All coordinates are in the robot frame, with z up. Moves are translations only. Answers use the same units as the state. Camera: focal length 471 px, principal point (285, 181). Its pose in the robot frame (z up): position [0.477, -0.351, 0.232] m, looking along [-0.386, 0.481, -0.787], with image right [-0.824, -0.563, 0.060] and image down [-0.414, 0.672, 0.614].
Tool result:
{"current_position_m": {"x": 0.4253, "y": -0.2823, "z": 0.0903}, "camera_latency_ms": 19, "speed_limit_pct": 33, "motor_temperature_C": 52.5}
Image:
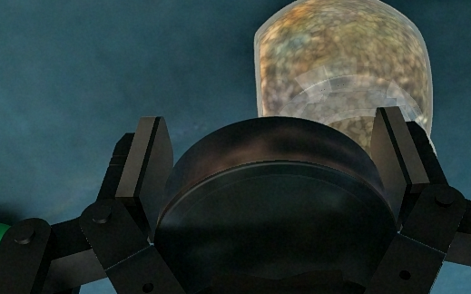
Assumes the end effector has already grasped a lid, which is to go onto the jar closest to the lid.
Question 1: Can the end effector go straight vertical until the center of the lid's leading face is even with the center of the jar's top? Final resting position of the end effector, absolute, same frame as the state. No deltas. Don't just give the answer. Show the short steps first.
Now at {"x": 0.4253, "y": -0.2823, "z": 0.0903}
Move by {"x": 0.0000, "y": 0.0000, "z": -0.0307}
x: 0.4253 + 0.0000 = 0.4253
y: -0.2823 + 0.0000 = -0.2823
z: 0.0903 - 0.0307 = 0.0596
So: {"x": 0.4253, "y": -0.2823, "z": 0.0596}
